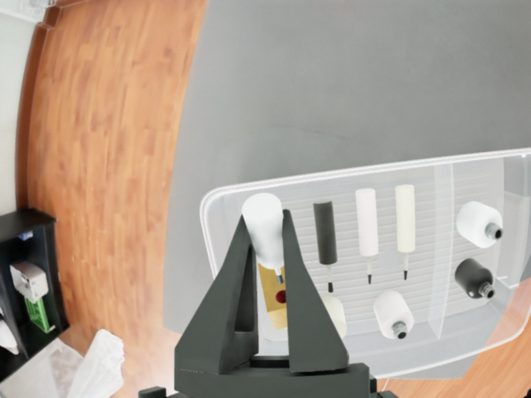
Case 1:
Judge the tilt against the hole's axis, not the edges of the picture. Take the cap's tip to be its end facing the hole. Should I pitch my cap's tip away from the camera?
No.
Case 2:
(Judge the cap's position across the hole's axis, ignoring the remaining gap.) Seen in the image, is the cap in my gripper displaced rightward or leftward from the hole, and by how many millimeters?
Rightward, 2 mm
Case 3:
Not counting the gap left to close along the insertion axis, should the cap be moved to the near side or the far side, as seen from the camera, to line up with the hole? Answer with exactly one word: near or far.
near
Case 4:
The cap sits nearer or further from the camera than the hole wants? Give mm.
Further, 2 mm.
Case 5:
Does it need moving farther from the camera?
No.
